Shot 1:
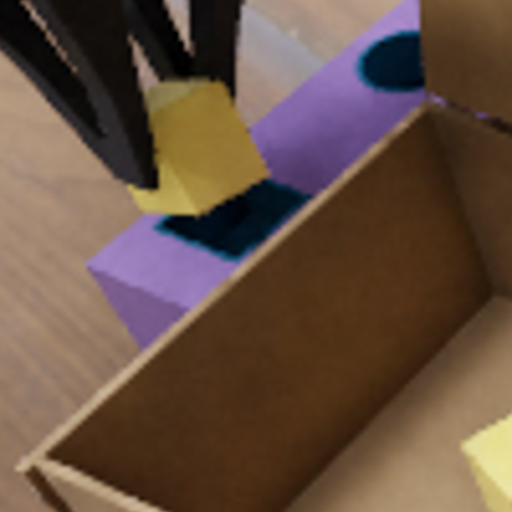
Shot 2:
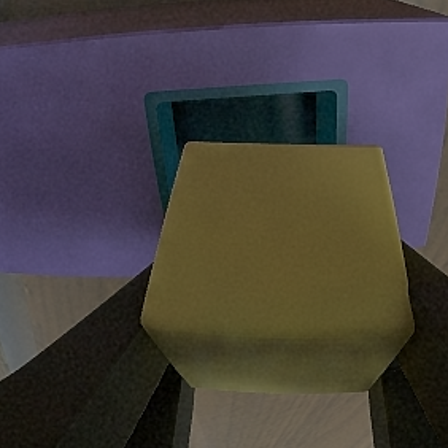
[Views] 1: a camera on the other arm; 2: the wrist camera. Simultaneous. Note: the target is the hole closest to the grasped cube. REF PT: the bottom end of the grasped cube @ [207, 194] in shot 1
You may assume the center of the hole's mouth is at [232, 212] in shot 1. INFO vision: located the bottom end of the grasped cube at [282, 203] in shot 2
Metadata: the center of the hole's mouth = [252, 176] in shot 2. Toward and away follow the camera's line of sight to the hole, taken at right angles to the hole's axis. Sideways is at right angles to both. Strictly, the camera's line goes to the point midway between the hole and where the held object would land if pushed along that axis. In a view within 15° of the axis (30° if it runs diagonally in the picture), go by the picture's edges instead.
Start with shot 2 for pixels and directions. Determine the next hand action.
Swing the grasped cube's rear end 11 deg right and 17 deg toward the camera, pivoting on its leading end. Move the grasped cube 3.9 mm left. Then slide it straight in.

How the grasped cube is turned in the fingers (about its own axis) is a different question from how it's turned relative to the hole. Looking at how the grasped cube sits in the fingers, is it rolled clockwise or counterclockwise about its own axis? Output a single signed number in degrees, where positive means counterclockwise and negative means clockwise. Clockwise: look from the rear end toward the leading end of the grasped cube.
0
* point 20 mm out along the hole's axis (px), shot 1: [199, 148]
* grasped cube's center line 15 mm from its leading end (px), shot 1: [176, 139]
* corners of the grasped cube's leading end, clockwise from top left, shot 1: [142, 214], [216, 174], [272, 175], [198, 217]
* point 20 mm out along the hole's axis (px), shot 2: [263, 256]
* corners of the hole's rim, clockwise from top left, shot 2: [155, 102], [337, 90], [332, 234], [180, 248]
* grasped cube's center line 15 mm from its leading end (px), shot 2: [280, 294]
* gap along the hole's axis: 8.3 mm
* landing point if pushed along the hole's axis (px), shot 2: [276, 176]
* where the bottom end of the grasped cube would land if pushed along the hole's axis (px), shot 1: [221, 220]

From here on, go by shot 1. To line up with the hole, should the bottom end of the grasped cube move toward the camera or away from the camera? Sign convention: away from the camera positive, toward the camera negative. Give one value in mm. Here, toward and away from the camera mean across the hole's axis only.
1.8

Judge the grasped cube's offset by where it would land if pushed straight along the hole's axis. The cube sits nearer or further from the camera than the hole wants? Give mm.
Nearer, 1.8 mm.
